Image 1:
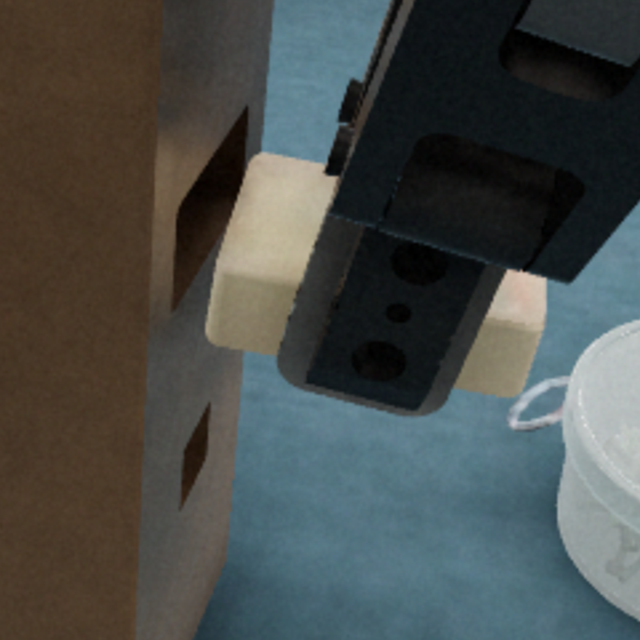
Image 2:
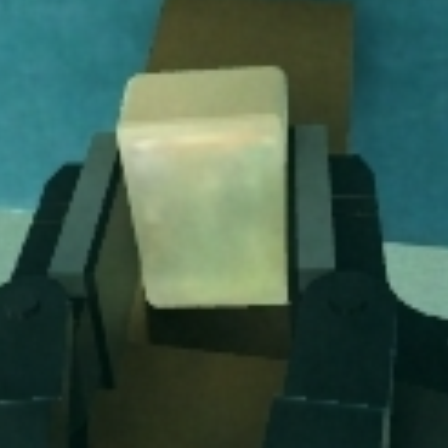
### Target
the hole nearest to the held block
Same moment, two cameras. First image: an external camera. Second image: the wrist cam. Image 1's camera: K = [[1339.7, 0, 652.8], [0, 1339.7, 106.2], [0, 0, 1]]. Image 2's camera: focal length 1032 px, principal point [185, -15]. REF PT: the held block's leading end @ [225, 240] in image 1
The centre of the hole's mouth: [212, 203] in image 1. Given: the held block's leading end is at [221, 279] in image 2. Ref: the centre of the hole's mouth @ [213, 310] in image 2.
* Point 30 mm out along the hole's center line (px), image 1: [433, 246]
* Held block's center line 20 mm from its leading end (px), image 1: [373, 268]
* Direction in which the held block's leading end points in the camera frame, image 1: [-0.96, -0.21, -0.17]
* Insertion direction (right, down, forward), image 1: [-0.98, -0.20, -0.06]
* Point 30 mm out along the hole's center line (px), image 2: [211, 196]
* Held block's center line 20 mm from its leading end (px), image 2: [211, 199]
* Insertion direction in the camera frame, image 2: [0.02, 0.79, 0.61]
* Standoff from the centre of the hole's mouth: 2.4 mm
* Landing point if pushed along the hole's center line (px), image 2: [221, 288]
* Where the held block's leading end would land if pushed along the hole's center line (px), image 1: [208, 236]
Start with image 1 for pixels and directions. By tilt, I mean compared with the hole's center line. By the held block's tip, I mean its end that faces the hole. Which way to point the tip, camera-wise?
Away from the camera.
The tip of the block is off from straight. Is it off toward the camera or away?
toward
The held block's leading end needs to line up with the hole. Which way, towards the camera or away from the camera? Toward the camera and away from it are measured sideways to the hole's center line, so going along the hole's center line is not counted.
Towards
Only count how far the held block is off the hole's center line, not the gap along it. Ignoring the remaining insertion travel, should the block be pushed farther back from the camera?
No.
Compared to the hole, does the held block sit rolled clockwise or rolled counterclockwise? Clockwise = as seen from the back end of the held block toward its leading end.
Counterclockwise
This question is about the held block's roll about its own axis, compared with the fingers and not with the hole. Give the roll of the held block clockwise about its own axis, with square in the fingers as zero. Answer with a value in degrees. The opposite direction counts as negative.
0
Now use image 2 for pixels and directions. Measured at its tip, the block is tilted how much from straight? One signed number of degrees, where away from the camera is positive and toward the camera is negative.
-4°
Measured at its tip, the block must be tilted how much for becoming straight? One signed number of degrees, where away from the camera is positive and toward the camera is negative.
+4°
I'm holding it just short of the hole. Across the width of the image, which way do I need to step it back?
To the left.
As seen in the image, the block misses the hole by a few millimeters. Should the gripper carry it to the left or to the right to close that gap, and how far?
To the left, 1.6 mm
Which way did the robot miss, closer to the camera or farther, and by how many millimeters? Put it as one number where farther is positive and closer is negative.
+4.6 mm
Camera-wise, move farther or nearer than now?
Nearer
